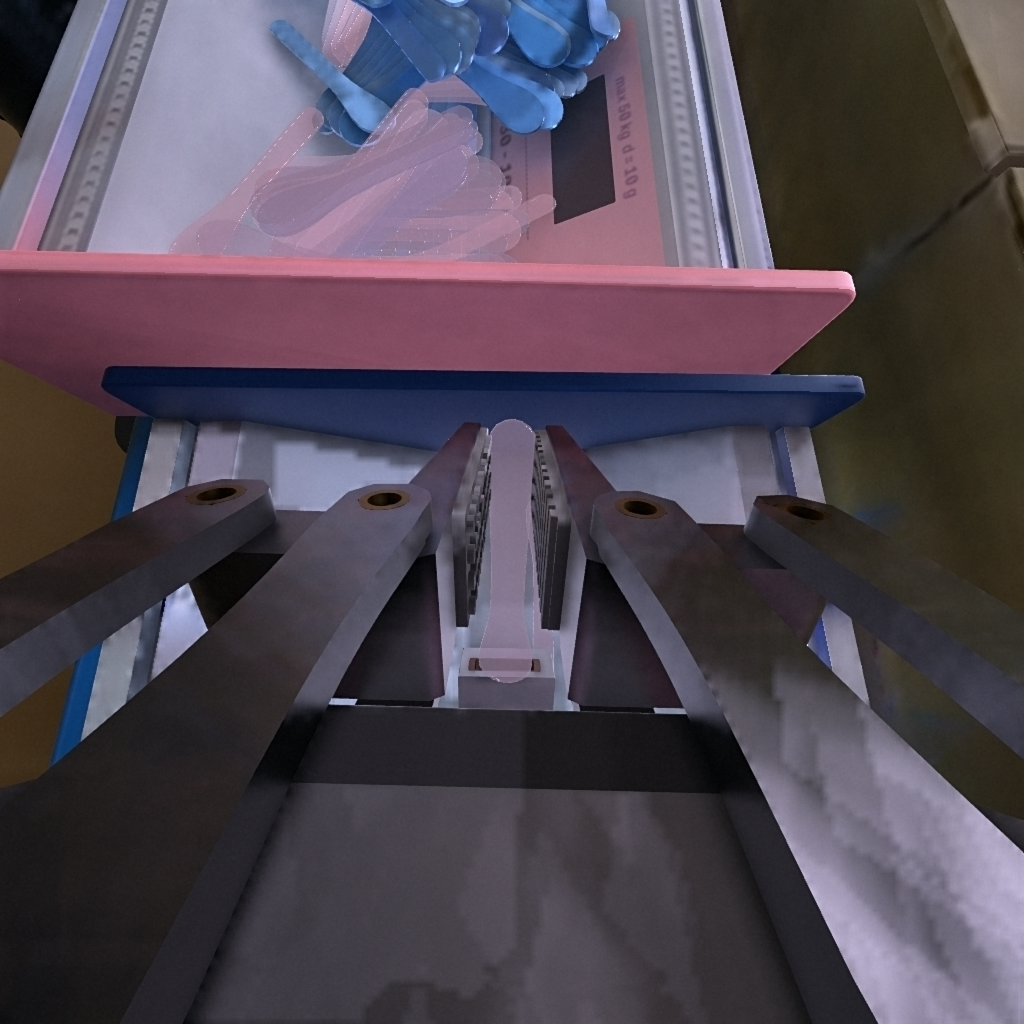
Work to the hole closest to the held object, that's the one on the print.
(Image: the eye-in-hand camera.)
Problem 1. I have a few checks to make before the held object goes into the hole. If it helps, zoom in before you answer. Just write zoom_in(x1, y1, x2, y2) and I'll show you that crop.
zoom_in(260, 500, 570, 810)
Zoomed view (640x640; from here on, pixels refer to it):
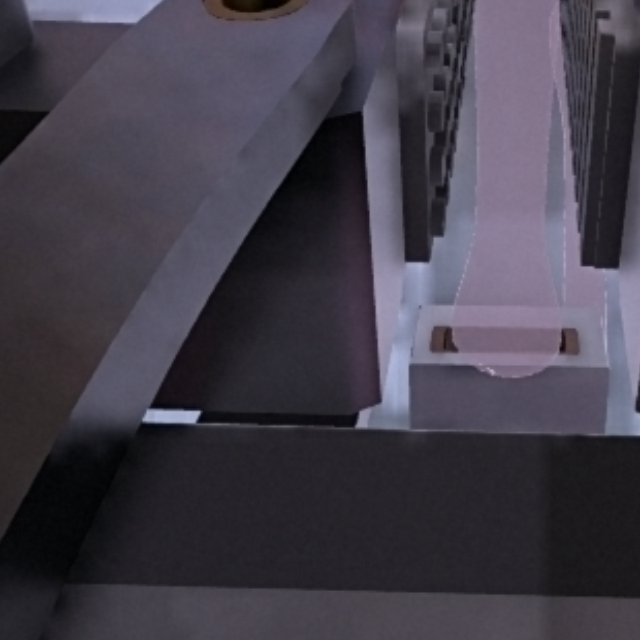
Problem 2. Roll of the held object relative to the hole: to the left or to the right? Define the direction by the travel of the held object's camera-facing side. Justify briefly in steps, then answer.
Across its leading end, its midline runs from (482, 371) to (527, 377)
Matched to the hole, that would run from (482, 374) to (527, 374)
So it's rolled about 6° to the left
So: Left
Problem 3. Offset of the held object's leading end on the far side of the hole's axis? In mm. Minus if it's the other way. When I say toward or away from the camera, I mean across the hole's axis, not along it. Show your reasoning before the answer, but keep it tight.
Leading end at (504, 374), hole at (504, 339)
Gap along the axis ≈ 1.4 mm
Pushed straight in, it lands at (504, 379)
Its miss has a component of 39.8 px nearer to the camera
Scale that way ≈ 3.21 px/mm
Offset = 39.8 / 3.21 = 12.4 mm
So: -12.4
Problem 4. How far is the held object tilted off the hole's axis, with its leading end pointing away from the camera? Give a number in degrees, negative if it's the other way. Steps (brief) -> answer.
If it were straight, the held object would be seen about 48° from end-on
It's seen about 30° from end-on
Its rear end leans 48 - 30 = 18° nearer to the camera, so its leading end points further from the camera
So: 18
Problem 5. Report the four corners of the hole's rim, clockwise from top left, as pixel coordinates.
(445, 328), (564, 330), (566, 352), (442, 350)
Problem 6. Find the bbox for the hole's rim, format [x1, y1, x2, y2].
[442, 328, 566, 352]
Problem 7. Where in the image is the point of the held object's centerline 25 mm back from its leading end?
(507, 304)
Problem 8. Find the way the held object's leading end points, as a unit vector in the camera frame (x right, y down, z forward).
[-0.03, 0.81, 0.59]
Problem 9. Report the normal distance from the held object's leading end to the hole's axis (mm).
12.4
